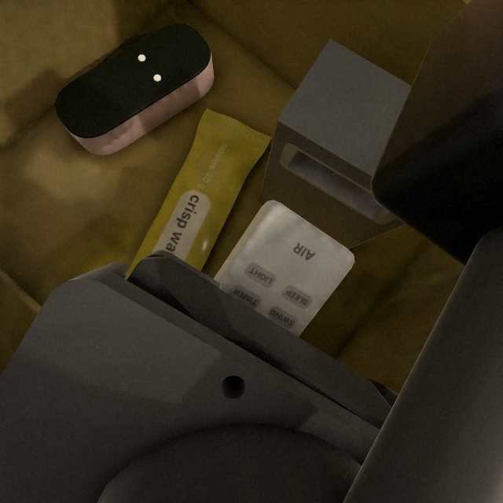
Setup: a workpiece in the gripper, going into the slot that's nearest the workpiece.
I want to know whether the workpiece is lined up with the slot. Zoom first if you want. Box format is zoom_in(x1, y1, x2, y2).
zoom_in(160, 90, 440, 370)
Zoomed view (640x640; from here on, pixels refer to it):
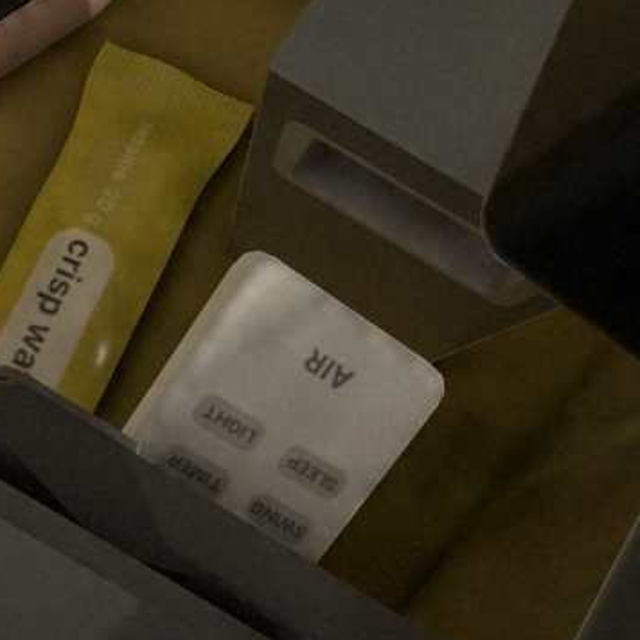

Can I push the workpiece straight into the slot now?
No. Swing the workpiece's back end 5° right and 19° toward the camera, pivoting on its leading end. Twist it 16° counterclockwise, as seen from its back end. Then slide it straight in.

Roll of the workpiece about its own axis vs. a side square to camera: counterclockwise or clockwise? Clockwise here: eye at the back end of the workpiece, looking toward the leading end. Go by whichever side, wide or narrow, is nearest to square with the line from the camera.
clockwise

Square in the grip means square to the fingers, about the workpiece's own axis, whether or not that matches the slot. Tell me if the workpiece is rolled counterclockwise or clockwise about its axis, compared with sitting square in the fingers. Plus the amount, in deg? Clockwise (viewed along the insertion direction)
clockwise, 6°
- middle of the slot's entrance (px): [404, 219]
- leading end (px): [352, 310]
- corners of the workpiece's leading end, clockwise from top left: [254, 243], [420, 356], [453, 379], [269, 254]
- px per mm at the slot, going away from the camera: 2.4
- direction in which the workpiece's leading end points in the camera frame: [0.55, -0.81, -0.19]
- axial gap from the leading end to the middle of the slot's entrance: 22 mm
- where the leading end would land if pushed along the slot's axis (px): [405, 219]
